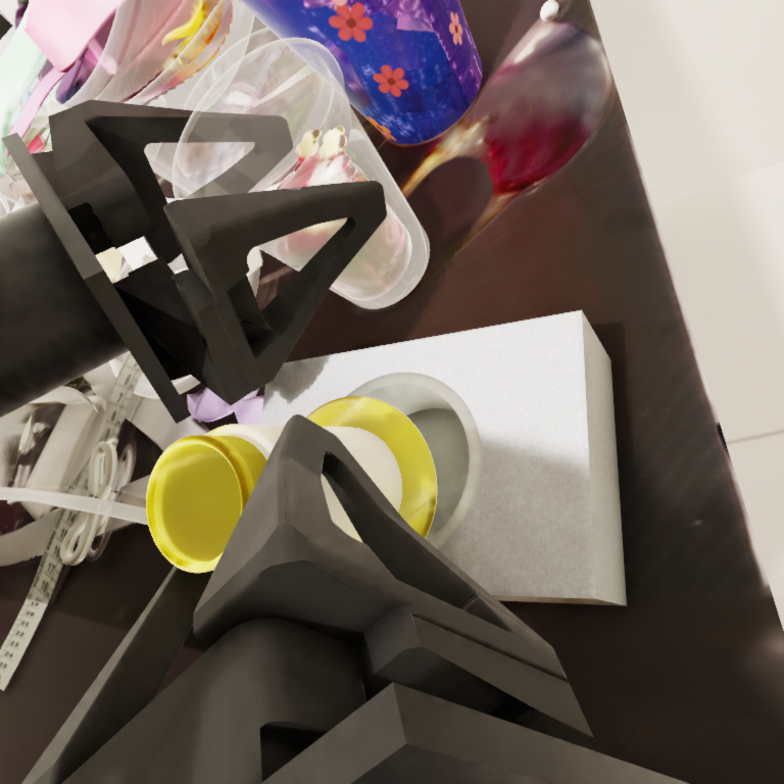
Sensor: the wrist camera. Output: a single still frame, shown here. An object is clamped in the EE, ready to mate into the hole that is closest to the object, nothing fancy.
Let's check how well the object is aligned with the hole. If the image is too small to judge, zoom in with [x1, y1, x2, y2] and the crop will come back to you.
[190, 280, 630, 720]
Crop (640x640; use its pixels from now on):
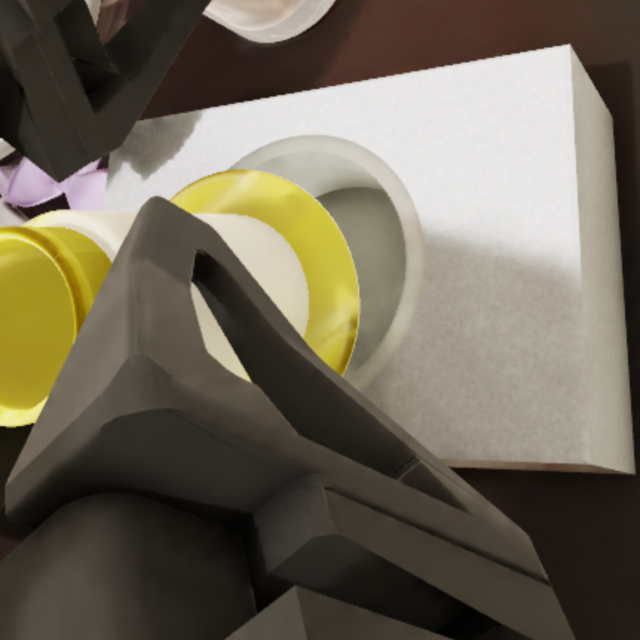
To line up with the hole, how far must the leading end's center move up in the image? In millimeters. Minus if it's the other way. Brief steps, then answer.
Leading end at (240, 300), hole at (288, 270)
Gap along the axis ≈ 14.3 mm
Pushed straight in, it lands at (273, 313)
Its miss has a component of 45.0 px down in the image
Scale that way ≈ 4.38 px/mm
Offset = 45.0 / 4.38 = 10.3 mm
Answer: 10.3
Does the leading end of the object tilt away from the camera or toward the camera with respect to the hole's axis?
away
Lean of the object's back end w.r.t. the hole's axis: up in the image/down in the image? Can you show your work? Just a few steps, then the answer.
Leading end at (240, 300)
50 mm back along its center line: (85, 316)
If it were straight, that would be at (84, 243)
The difference has a component of 65.9 px down in the image
At about 5.97 px/mm, that's 65.9 / 5.97 = 11.0 mm
Its back end leans asin(11.0 / 50) = 13° that way, so its leading end points up in the image
Answer: down
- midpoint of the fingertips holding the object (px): (118, 286)
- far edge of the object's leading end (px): (139, 261)
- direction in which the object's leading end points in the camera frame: [0.47, 0.08, 0.88]
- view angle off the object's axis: 31°
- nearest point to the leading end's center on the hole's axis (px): (256, 256)
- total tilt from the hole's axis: 14°
